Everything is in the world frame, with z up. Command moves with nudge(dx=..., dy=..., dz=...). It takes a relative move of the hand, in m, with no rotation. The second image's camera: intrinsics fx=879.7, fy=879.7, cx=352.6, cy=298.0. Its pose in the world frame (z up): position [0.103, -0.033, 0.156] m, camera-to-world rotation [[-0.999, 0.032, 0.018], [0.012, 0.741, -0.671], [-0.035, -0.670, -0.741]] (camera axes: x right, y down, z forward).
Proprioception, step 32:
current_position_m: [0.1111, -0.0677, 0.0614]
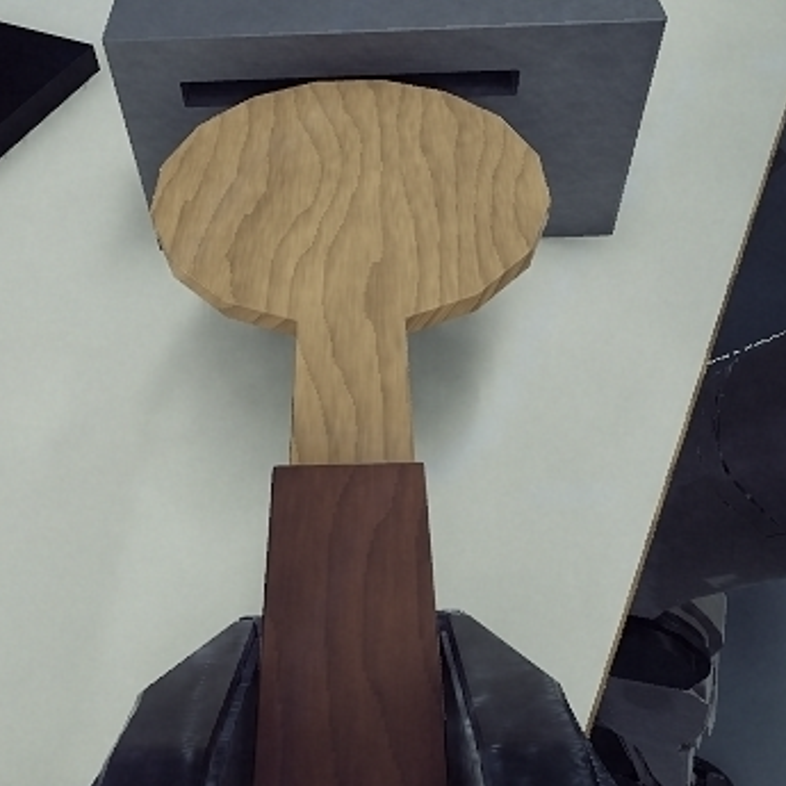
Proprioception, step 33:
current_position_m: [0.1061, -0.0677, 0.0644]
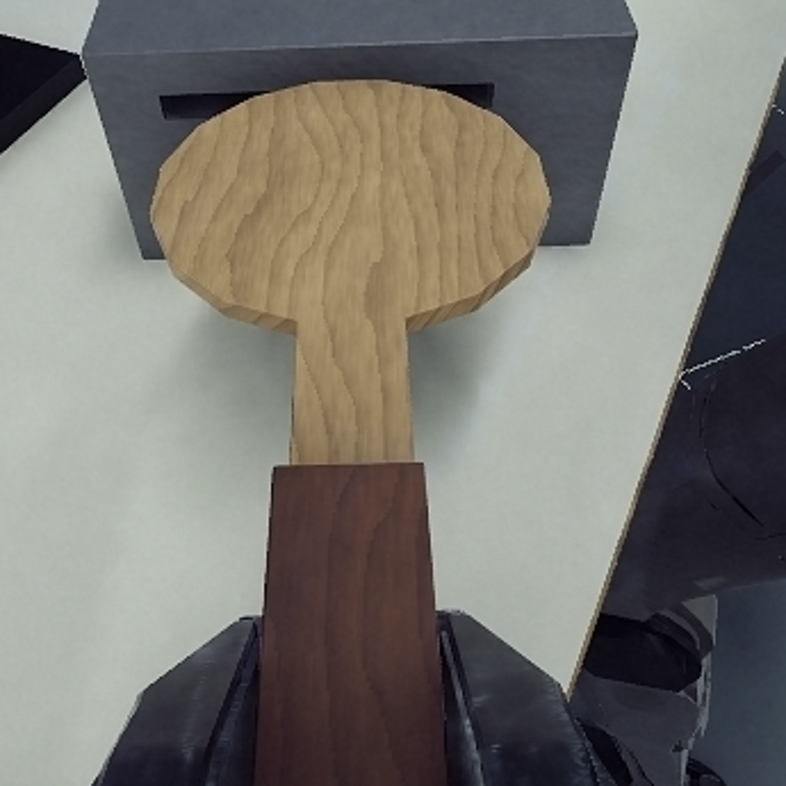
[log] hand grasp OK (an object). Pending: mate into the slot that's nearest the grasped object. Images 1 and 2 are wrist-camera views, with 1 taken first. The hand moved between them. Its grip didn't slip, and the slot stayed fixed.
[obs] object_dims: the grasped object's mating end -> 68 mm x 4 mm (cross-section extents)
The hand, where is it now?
[0.1061, -0.0677, 0.0644]
